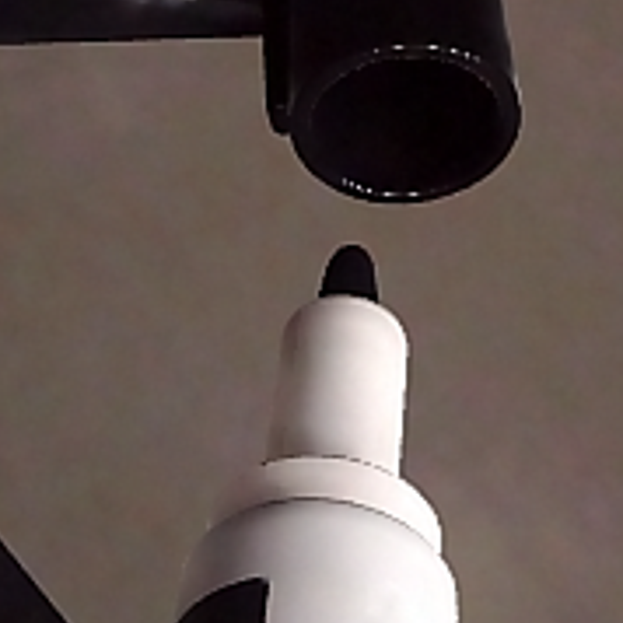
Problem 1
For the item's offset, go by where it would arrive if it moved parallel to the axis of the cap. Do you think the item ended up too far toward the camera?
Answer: No
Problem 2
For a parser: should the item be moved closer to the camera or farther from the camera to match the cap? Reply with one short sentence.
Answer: It should be moved closer to the camera.
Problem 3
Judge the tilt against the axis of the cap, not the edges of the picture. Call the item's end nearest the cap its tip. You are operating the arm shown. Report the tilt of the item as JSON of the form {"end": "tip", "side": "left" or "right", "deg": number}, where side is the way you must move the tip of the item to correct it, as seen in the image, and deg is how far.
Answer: {"end": "tip", "side": "left", "deg": 7}
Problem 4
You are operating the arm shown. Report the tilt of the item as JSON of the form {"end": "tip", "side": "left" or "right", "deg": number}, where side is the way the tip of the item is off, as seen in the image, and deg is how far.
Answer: {"end": "tip", "side": "right", "deg": 7}
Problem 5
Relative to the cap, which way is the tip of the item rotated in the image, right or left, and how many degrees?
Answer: Right, 7 degrees
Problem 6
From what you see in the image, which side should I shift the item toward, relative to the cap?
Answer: The right
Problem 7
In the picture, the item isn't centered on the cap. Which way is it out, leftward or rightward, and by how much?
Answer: Leftward, 3.8 mm
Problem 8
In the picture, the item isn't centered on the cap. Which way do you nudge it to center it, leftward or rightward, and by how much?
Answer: Rightward, 3.8 mm
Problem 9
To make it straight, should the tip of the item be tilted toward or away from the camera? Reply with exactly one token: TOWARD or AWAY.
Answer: TOWARD
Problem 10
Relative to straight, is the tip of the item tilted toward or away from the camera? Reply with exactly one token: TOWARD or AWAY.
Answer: AWAY
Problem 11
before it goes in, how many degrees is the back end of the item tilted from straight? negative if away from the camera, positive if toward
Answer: +7°
